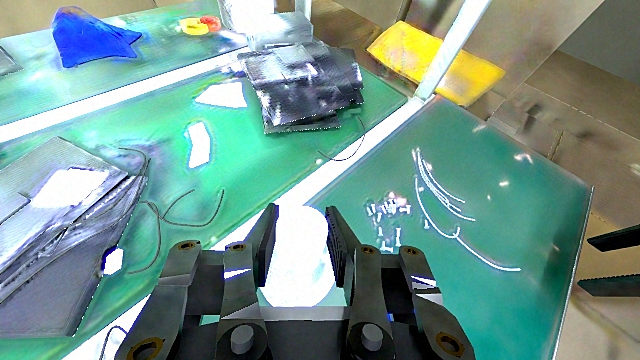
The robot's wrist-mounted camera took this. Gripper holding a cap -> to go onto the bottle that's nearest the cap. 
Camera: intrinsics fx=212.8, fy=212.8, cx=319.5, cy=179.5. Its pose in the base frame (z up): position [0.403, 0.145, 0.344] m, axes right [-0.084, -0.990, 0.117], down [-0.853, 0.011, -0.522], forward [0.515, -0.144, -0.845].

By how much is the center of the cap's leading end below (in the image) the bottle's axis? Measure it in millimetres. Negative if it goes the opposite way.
-0.3
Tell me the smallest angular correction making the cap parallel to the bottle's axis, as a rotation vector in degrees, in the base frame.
[-1, -13, 0]
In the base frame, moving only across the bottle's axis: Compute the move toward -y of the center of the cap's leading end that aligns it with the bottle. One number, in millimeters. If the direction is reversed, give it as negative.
+2.1
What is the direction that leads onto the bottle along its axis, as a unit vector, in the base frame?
[0.00, 0.00, -1.00]
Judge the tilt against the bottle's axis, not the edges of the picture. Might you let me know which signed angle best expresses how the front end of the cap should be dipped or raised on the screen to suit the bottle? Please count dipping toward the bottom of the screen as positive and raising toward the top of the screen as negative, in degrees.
-13°
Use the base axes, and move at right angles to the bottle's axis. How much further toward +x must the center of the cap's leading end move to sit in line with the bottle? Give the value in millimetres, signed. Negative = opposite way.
-0.5
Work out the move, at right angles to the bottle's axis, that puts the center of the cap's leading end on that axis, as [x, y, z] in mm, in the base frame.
[-0.5, -2.1, 0.0]
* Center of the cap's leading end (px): (301, 238)
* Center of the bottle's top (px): (302, 247)
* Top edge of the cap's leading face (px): (302, 217)
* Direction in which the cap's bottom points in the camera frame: [-0.11, 0.70, 0.70]
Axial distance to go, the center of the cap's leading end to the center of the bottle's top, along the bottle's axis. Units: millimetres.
Unclear when looking along the axis: about 22 to 41 mm. A side view would help.
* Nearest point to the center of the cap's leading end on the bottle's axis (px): (304, 238)
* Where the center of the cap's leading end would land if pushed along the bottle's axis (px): (299, 247)
